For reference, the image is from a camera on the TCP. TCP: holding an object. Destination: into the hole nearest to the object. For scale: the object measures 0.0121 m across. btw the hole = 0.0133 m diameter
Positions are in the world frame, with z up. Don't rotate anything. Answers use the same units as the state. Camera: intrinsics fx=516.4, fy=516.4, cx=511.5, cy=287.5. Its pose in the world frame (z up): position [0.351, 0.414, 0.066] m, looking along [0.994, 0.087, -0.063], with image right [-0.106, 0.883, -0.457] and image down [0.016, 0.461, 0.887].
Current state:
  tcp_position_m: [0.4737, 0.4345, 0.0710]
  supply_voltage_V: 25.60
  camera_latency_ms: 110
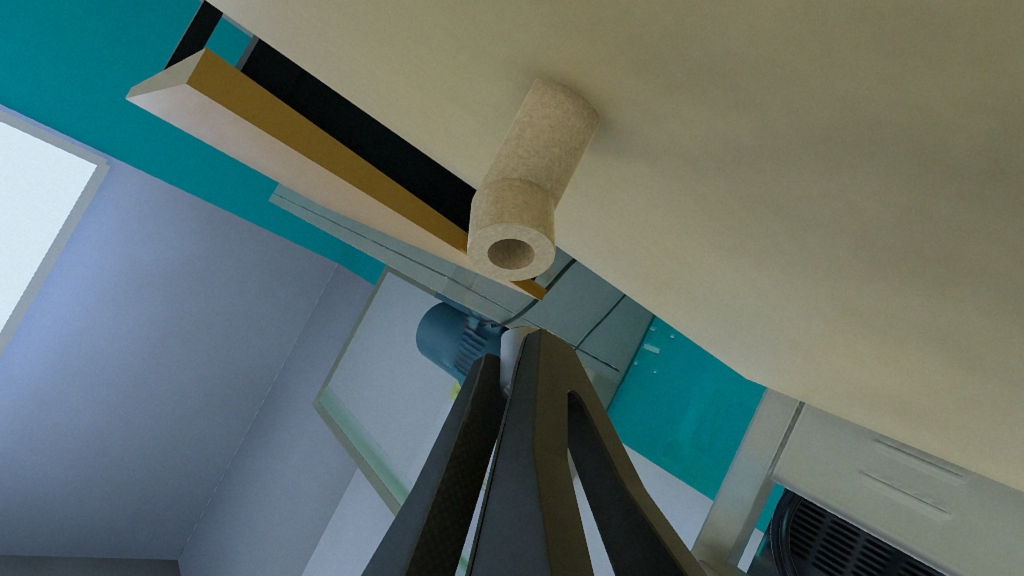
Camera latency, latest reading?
110 ms
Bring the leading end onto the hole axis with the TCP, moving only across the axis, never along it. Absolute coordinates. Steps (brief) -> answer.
Now at [0.4737, 0.4345, 0.0710]
Move by [0.0016, -0.0032, 0.0024]
x: 0.4737 + 0.0016 = 0.4753
y: 0.4345 - 0.0032 = 0.4313
z: 0.0710 + 0.0024 = 0.0734
Final answer: [0.4753, 0.4313, 0.0734]
